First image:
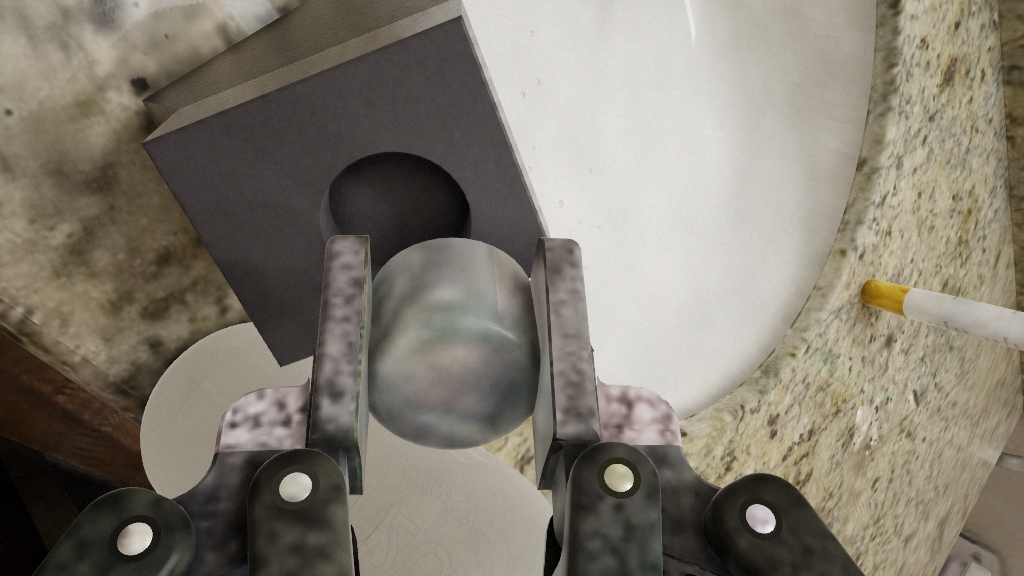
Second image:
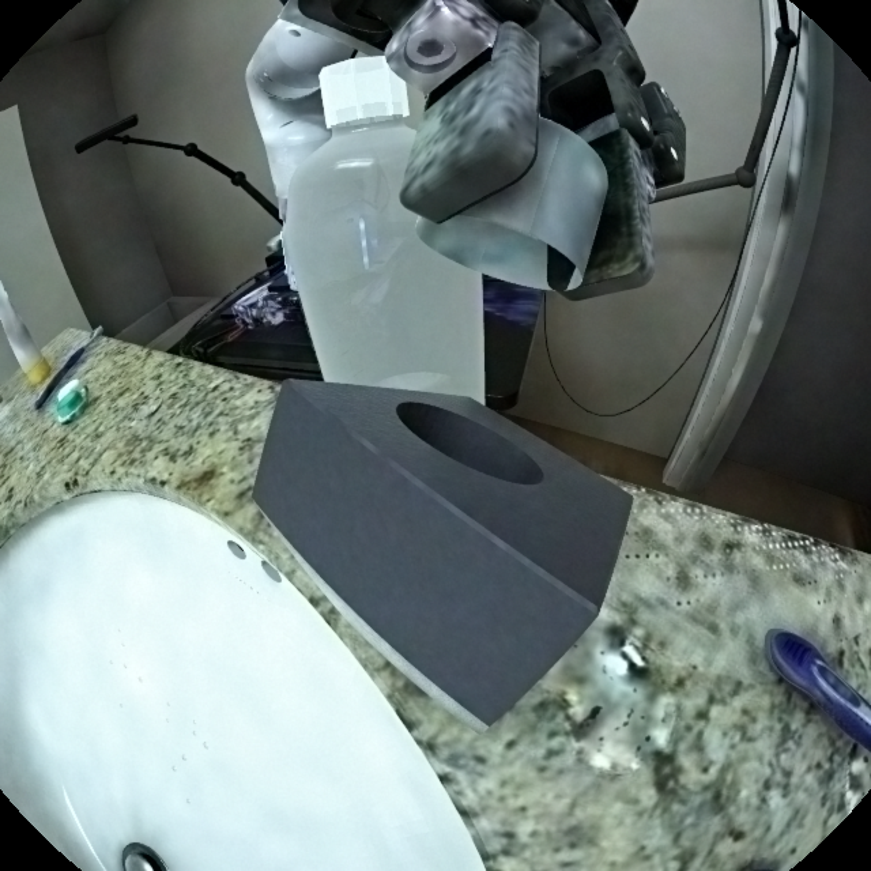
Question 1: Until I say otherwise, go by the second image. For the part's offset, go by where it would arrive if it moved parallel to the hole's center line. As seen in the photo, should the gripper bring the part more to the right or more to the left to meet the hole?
It should bring it more to the right.
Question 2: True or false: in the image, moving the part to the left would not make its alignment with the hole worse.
False
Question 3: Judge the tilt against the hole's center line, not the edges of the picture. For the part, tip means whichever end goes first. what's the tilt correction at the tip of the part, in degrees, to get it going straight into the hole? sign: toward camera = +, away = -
-6°
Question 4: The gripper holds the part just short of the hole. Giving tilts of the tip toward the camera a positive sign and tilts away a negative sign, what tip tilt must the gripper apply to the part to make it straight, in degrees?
-6°
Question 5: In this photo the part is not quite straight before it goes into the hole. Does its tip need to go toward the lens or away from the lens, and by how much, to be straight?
Away from the lens, 6°
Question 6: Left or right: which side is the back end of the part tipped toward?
Left
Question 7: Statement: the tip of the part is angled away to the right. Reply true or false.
true
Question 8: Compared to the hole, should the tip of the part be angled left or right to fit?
Left.
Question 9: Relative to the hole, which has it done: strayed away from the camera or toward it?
toward
